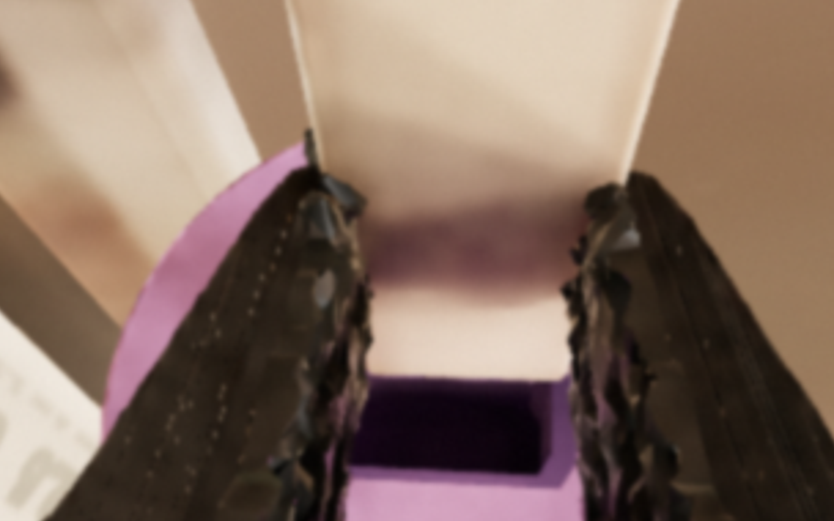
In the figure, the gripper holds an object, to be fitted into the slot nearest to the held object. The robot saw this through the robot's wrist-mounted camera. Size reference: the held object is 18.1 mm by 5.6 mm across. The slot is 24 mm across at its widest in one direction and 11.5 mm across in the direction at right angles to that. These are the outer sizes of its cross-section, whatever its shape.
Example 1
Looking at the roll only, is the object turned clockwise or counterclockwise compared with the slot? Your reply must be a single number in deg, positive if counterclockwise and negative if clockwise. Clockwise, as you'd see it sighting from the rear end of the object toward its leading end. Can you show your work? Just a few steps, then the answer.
Across its leading end, its midline runs from (362, 341) to (570, 348)
Matched to the slot, that would run from (362, 339) to (570, 349)
So it's rolled about 1° counterclockwise
=> 1
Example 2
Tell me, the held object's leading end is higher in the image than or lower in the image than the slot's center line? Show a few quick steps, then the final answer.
Leading end at (465, 344), slot at (424, 405)
Gap along the axis ≈ 11.2 mm
Pushed straight in, it lands at (466, 379)
Its miss has a component of 25.2 px up in the image
Scale that way ≈ 10.8 px/mm
Offset = 25.2 / 10.8 = 2.3 mm
=> higher
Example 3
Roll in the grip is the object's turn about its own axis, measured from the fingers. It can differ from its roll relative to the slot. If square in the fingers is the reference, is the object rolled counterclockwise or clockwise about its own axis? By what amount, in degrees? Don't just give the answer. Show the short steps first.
Across its leading end, its midline runs from (362, 341) to (570, 348)
Square in the fingers, that would run from (362, 342) to (570, 347)
So it's rolled about 1° clockwise
=> clockwise, 1°
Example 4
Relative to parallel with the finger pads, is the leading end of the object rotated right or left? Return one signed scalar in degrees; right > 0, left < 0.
0
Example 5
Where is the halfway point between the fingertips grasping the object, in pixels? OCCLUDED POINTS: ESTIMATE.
(469, 210)
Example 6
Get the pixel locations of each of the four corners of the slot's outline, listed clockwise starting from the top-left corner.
(303, 338), (552, 349), (552, 476), (290, 463)
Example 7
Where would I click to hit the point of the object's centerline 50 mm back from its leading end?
(476, 70)
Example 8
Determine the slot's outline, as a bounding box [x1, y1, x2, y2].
[290, 338, 552, 476]
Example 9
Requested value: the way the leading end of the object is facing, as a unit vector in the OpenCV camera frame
[0.02, 0.54, 0.84]
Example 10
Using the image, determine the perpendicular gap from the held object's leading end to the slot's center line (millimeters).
4.6 mm
